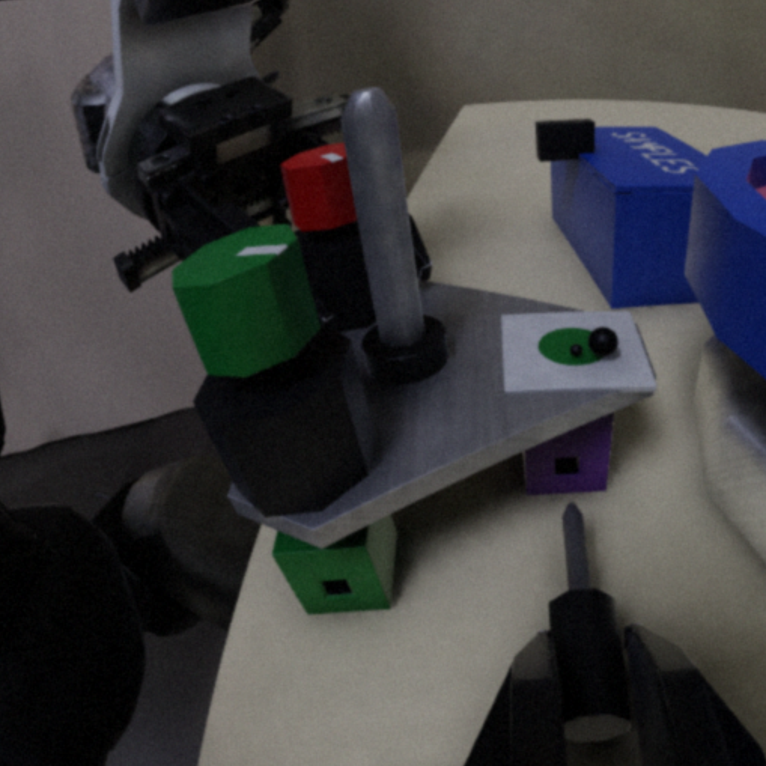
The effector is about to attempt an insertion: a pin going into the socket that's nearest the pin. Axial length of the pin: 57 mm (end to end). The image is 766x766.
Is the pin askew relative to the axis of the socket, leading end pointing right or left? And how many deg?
right, 1.2°
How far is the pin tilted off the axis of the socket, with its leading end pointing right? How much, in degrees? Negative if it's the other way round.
1.2
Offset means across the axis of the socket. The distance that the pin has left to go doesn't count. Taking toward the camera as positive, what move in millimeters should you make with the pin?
-2 mm
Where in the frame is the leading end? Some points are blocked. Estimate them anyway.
(571, 504)
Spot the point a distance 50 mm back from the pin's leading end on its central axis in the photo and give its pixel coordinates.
(590, 696)
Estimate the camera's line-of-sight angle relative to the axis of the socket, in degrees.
44.8°
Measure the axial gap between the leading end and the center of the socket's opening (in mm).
15 mm
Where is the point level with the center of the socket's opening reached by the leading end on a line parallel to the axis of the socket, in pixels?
(565, 460)
